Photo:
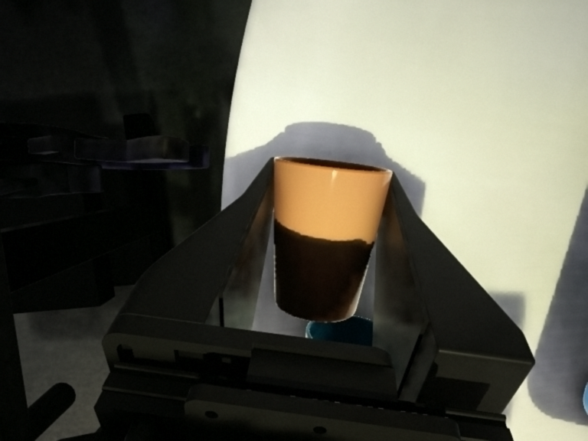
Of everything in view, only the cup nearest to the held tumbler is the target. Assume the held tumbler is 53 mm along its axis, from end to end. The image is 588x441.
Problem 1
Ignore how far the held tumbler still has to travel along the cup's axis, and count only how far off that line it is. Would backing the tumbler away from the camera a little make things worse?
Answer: No
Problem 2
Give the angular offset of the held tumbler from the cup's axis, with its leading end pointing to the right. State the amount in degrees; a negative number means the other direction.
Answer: 0.8
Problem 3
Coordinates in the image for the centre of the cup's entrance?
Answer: [353, 335]
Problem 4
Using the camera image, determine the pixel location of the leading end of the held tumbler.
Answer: [314, 305]
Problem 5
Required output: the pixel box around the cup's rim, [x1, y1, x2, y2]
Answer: [309, 315, 397, 359]
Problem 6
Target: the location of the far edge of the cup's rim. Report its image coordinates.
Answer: [354, 316]
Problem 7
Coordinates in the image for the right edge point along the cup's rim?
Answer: [397, 343]
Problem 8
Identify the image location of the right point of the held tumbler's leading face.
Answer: [355, 312]
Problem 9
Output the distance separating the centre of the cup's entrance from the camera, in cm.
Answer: 18.9 cm
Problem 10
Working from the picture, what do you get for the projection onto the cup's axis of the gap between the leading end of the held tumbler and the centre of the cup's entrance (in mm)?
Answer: 21.0 mm
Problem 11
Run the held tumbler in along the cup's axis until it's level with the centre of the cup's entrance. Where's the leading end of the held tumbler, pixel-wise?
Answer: [307, 355]
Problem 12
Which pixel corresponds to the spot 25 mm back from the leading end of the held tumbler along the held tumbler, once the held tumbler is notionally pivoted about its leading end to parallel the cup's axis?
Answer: [323, 240]
